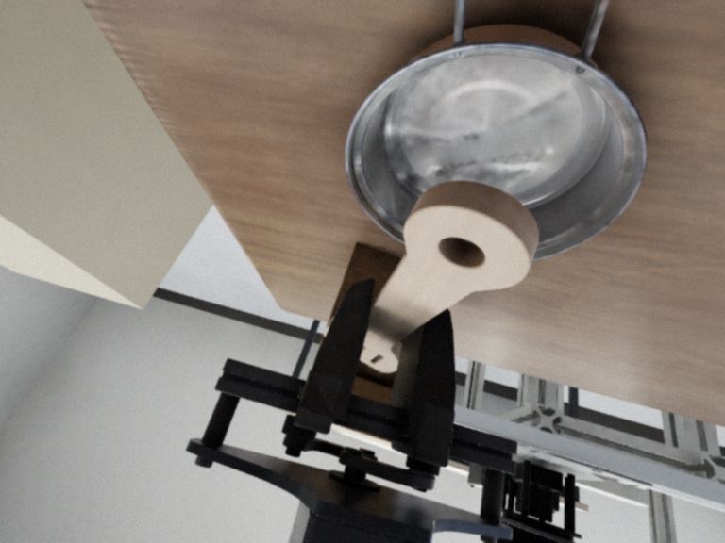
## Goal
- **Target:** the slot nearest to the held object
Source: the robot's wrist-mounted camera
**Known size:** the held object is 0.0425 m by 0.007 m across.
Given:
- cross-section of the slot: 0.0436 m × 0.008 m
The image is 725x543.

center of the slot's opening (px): (366, 372)
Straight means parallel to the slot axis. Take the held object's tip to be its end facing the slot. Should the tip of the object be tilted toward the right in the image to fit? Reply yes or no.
no
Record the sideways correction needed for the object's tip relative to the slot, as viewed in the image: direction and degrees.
Left, 2°
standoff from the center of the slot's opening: 5.0 mm
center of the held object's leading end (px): (356, 351)
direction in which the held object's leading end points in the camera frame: [-0.17, 0.37, 0.91]
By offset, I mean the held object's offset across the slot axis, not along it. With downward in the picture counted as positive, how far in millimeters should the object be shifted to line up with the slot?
+10.8 mm
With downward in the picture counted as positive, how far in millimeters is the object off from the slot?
-10.8 mm
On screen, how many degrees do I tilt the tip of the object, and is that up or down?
4°, down
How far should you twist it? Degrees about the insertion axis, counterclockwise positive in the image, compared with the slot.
+11
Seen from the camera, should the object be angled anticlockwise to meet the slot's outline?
Yes
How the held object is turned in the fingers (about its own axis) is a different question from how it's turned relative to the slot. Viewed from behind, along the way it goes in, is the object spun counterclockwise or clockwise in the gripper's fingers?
clockwise
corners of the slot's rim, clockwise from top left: (333, 353), (403, 377), (400, 391), (328, 367)
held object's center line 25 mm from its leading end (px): (363, 343)
